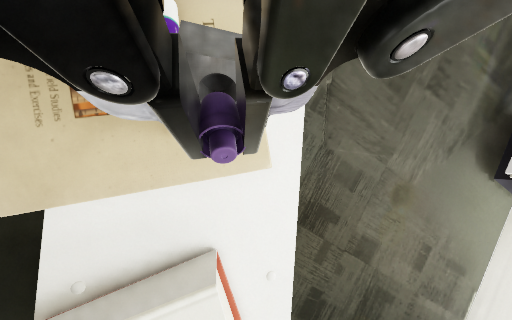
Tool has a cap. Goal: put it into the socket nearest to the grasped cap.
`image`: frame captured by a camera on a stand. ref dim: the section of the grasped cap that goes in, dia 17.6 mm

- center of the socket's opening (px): (218, 93)
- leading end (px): (219, 108)
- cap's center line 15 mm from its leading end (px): (221, 129)
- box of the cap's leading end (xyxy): [200, 91, 236, 122]
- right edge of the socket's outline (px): (238, 93)
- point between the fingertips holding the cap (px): (223, 137)
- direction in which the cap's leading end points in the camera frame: [-0.20, -0.78, 0.59]
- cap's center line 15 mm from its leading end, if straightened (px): (221, 132)
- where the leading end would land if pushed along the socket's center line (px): (217, 93)

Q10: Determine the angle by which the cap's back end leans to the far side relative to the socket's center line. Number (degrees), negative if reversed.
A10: -5

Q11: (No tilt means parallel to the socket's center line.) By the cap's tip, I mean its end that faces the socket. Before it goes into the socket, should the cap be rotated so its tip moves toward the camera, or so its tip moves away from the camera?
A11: It should be rotated so its tip moves toward the camera.

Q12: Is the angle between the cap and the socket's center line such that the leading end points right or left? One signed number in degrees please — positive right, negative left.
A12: -1
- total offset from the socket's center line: 0.5 mm
